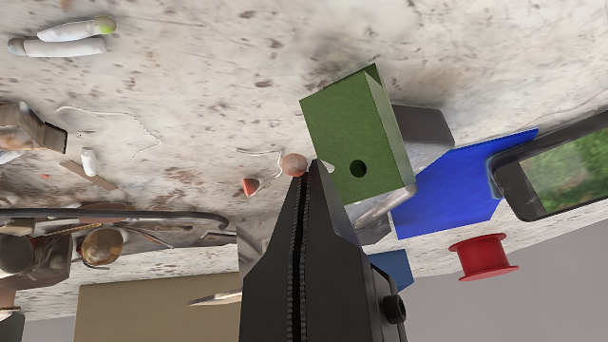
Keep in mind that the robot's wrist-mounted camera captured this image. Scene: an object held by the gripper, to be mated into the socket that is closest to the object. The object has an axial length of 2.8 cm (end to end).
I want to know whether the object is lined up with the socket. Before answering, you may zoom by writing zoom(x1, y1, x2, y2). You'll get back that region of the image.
zoom(270, 140, 390, 260)
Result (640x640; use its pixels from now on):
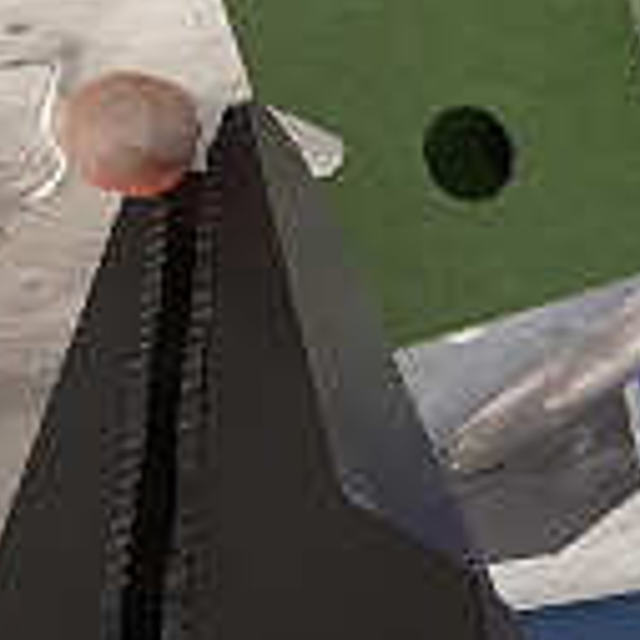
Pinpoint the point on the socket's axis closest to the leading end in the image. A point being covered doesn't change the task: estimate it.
[375, 162]
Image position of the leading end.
[324, 157]
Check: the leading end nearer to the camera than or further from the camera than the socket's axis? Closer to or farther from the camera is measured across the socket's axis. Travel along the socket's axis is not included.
further
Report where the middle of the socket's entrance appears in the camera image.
[467, 153]
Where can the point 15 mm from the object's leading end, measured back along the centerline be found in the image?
[215, 138]
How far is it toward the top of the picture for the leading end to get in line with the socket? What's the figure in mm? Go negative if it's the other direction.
-0.6
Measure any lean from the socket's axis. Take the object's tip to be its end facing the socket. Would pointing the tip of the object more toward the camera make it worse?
Yes
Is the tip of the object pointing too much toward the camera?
Yes
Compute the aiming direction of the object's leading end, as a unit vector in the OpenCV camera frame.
[0.45, 0.06, 0.89]
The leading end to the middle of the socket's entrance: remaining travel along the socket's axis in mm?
20.3 mm
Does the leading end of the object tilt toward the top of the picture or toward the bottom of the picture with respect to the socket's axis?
down
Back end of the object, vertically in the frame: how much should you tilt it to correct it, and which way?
6°, down
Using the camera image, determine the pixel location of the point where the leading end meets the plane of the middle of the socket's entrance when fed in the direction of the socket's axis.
[422, 149]
